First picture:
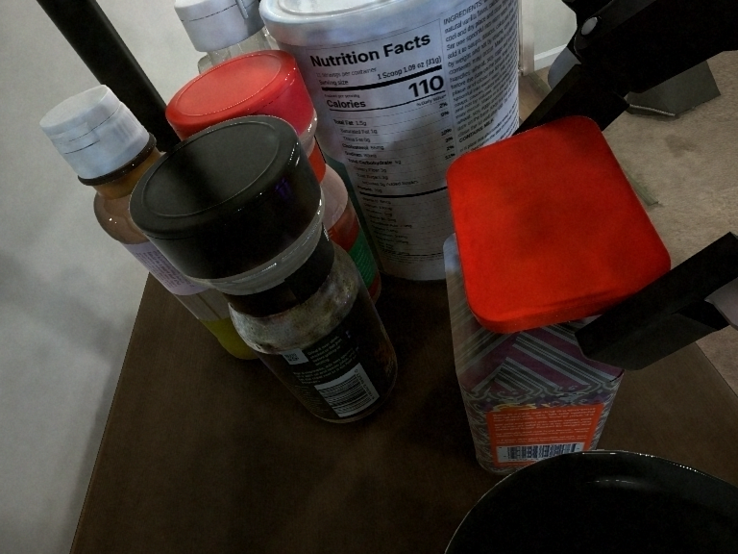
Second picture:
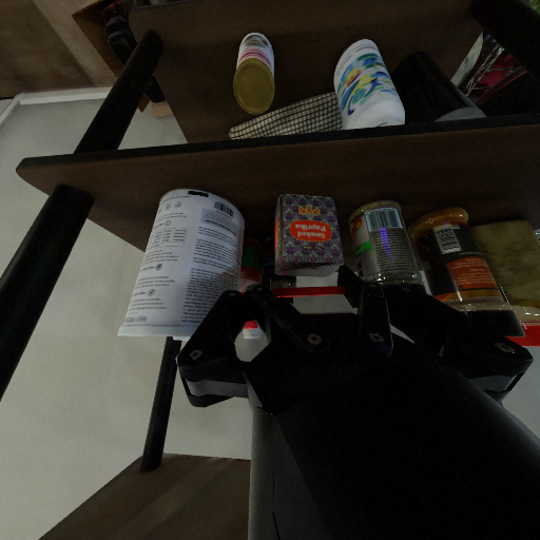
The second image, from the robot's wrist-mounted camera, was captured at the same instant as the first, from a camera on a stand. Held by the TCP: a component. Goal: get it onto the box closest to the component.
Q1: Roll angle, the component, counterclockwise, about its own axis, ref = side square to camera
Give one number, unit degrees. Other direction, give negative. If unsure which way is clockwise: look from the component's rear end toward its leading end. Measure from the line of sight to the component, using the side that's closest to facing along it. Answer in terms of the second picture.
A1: -15.3
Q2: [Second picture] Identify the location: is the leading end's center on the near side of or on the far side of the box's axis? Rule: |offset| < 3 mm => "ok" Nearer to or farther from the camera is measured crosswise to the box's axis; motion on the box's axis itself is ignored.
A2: near side
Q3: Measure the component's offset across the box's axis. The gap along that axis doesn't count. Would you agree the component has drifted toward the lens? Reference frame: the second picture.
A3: Yes
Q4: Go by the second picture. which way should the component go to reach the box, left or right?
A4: right
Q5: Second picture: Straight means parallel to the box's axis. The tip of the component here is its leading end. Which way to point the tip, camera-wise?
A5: Away from the camera.
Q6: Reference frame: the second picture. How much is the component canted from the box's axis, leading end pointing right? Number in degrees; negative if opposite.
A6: -0.7
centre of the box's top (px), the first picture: (520,293)
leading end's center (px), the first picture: (539,223)
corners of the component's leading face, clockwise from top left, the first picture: (449,175), (589,126), (680,297), (479,340)
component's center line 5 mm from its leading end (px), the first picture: (536,211)
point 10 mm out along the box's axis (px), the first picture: (520,273)
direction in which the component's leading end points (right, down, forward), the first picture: [0.43, 0.54, 0.73]
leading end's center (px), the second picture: (303,288)
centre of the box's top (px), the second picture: (307,269)
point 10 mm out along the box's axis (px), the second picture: (307,278)
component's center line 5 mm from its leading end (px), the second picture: (304,294)
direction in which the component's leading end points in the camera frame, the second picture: [-0.04, -0.98, 0.19]
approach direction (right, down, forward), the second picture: [0.01, -0.93, 0.36]
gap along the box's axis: 22.7 mm
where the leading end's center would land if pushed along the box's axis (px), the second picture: (302,266)
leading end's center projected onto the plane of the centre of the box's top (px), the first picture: (537,274)
